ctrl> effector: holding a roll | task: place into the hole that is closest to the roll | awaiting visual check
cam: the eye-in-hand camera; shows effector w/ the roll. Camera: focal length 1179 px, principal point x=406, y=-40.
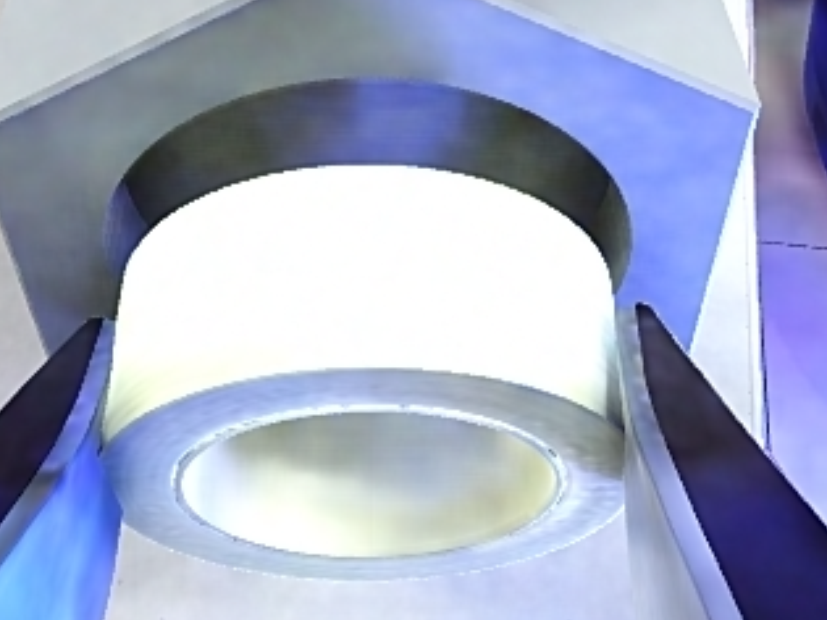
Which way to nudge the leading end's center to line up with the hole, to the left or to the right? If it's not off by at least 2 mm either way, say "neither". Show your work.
Leading end at x=369, y=302, hole at x=371, y=260
Gap along the axis ≈ 4.2 mm
Pushed straight in, it lands at x=369, y=265
Its miss has a component of 2.2 px to the left
Scale that way ≈ 10.28 px/mm
Offset = 2.2 / 10.28 = 0.2 mm
Answer: neither
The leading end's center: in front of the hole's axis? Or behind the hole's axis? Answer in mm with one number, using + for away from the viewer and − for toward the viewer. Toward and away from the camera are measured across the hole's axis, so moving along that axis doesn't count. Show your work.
Leading end at x=369, y=302, hole at x=371, y=260
Gap along the axis ≈ 4.2 mm
Pushed straight in, it lands at x=369, y=265
Its miss has a component of 4.4 px away from the viewer
Scale that way ≈ 6.22 px/mm
Offset = 4.4 / 6.22 = 0.7 mm
Answer: 0.7
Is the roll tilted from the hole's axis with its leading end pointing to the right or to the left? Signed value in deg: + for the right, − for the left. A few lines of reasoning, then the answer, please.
Leading end at x=369, y=302
10 mm back along its center line: x=370, y=404
If it were straight, that would be at x=370, y=399
The difference has a component of 0.5 px to the left
At about 11.31 px/mm, that's 0.5 / 11.31 = 0.0 mm
Its back end leans asin(0.0 / 10) = 0° that way
Answer: 0
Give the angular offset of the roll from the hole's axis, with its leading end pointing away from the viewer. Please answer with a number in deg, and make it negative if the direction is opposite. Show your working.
Leading end at x=369, y=302
10 mm back along its center line: x=370, y=404
If it were straight, that would be at x=370, y=399
The difference has a component of 5.3 px away from the viewer
At about 5.99 px/mm, that's 5.3 / 5.99 = 0.9 mm
Its back end leans asin(0.9 / 10) = 5° that way, so its leading end points toward the viewer
Answer: -5
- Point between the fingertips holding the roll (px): x=364, y=351
